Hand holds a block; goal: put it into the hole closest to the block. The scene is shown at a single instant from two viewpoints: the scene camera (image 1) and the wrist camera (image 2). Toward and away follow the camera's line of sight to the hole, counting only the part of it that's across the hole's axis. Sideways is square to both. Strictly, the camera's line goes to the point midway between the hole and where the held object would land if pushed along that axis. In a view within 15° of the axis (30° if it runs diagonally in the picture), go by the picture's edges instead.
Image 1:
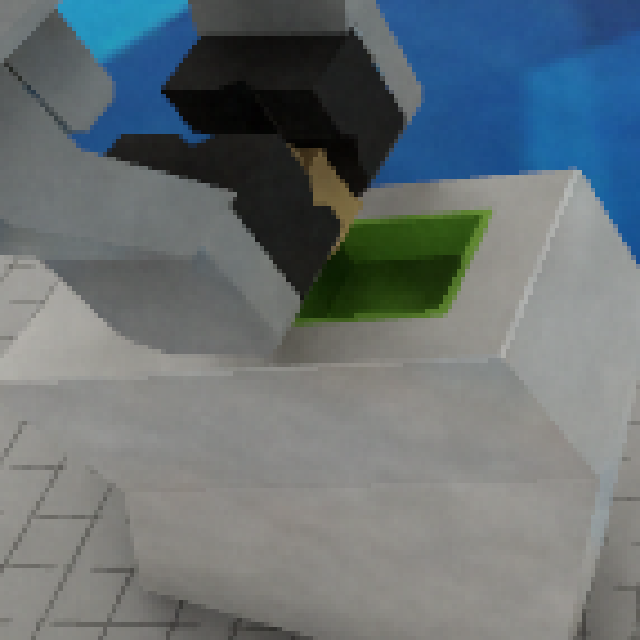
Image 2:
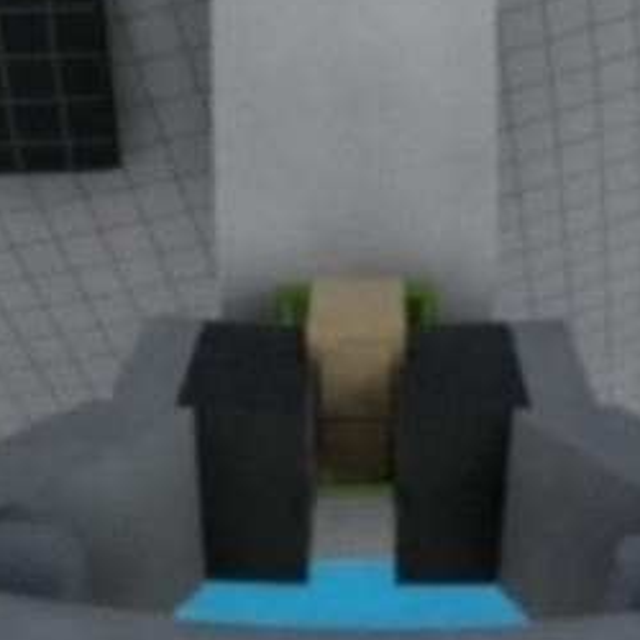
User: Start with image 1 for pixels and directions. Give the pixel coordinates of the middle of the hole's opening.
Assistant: [378, 266]

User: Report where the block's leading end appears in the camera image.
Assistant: [286, 230]

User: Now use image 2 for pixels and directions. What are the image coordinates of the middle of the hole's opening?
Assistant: [356, 395]

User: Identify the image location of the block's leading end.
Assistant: [357, 355]

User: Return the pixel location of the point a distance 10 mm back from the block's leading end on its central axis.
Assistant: [355, 410]

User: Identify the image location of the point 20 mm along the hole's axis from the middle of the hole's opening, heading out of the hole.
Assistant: [356, 495]

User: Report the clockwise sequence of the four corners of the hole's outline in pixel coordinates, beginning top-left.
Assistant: [284, 296], [427, 295], [426, 485], [289, 486]

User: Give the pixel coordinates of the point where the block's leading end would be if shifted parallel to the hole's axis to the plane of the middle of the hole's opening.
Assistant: [357, 326]

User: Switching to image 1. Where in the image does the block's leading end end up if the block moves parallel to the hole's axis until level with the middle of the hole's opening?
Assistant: [322, 270]

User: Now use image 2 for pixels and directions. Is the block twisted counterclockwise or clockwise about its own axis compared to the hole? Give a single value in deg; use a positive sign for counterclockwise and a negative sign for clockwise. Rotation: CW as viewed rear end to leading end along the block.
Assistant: -1.0

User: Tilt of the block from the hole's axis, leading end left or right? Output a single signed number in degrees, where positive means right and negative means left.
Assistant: 0.9

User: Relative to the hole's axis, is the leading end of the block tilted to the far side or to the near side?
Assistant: near side

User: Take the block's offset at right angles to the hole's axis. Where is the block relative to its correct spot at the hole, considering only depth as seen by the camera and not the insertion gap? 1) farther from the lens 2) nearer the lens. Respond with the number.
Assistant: 2
